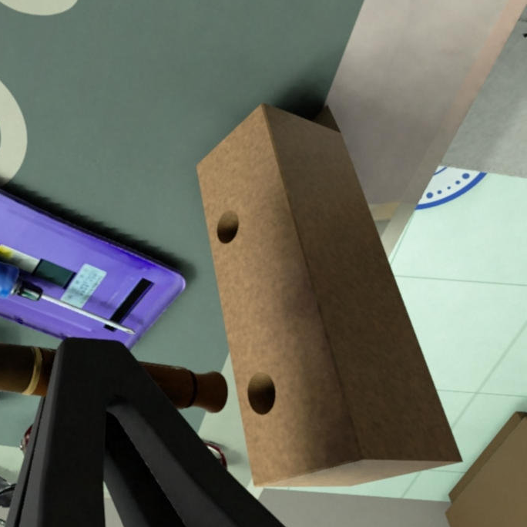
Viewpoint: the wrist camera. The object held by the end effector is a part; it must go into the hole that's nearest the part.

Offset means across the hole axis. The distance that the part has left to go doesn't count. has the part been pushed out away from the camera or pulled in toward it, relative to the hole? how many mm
pulled in toward the camera, 9 mm
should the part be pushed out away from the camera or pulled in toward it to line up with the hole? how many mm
pushed out away from the camera, 9 mm
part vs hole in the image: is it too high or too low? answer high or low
low
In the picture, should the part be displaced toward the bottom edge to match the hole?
No
